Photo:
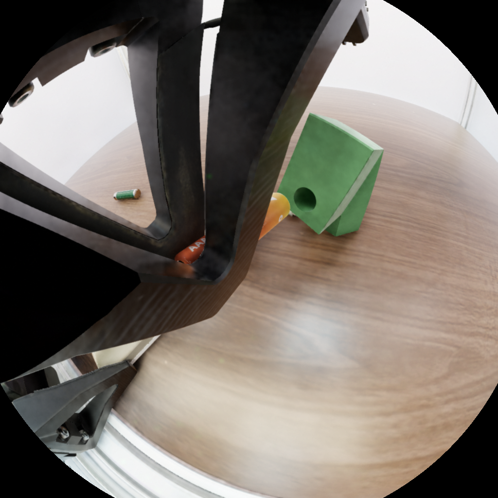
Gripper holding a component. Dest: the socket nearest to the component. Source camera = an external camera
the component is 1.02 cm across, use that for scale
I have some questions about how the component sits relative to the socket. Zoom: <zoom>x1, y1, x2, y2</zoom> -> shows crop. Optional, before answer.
<zoom>240, 150, 340, 250</zoom>
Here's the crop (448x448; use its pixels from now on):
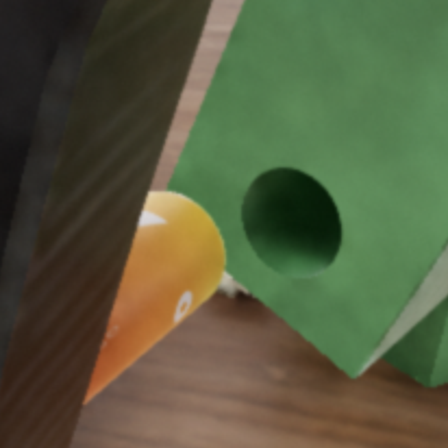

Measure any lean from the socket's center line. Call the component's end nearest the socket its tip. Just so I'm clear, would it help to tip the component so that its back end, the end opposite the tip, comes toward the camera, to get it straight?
No

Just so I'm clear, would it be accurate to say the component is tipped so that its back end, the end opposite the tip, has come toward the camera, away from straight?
Yes

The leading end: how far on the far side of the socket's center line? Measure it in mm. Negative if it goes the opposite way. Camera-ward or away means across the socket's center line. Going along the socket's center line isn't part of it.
1.5

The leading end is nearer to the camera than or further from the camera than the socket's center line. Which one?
further

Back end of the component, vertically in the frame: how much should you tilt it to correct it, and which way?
6°, up

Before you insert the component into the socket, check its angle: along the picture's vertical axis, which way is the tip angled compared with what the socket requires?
Up
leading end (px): (173, 246)
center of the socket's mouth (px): (290, 223)
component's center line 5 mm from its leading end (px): (142, 269)
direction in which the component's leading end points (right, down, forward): [0.60, -0.52, 0.61]
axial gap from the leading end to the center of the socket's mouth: 14.9 mm
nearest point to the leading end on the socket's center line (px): (201, 270)
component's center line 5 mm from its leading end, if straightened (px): (136, 264)
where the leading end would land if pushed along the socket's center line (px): (265, 203)
